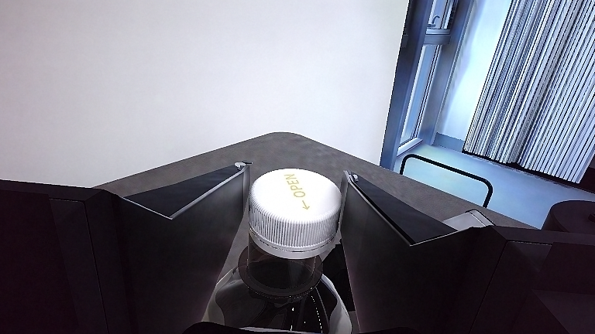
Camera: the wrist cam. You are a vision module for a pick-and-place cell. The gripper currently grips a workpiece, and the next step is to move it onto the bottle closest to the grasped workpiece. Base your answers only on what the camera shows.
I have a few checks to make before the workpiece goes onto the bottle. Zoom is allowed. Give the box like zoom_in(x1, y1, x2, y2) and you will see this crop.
zoom_in(190, 120, 370, 300)
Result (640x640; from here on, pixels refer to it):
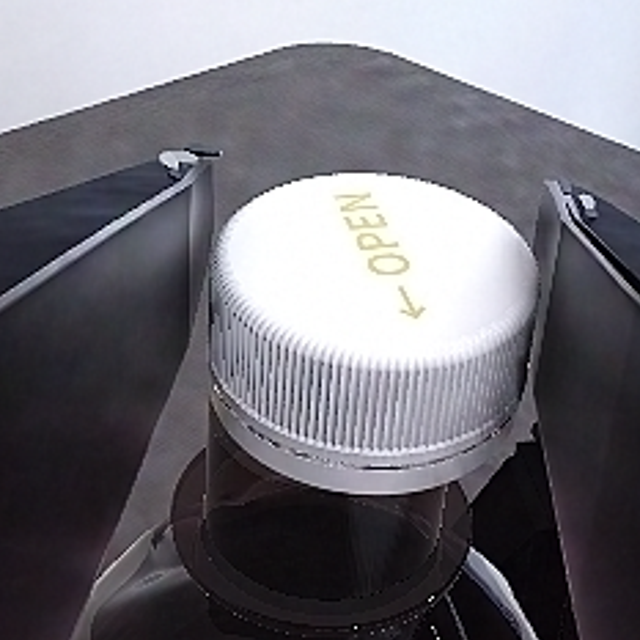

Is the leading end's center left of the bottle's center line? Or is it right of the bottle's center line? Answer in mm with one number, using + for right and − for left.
2.7

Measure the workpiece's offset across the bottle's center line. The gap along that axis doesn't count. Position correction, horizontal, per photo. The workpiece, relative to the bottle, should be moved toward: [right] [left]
Left

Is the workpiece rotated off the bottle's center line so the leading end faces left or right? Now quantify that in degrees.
0.6° right

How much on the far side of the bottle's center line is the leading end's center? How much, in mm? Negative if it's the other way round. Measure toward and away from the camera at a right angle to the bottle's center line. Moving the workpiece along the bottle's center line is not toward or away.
-0.2

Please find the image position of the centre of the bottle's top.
(334, 406)

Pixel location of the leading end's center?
(365, 381)

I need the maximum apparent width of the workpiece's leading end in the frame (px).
310

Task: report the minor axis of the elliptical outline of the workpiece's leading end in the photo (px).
206

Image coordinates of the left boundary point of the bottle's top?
(209, 393)

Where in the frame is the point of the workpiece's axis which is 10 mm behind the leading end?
(373, 298)

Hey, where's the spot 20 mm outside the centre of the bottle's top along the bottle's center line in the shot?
(351, 231)

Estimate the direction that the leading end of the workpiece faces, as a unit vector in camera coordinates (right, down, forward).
[-0.08, 0.86, 0.50]

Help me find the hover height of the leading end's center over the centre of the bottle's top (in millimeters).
3.6

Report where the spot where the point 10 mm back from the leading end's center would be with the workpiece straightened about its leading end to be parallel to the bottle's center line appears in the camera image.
(374, 294)
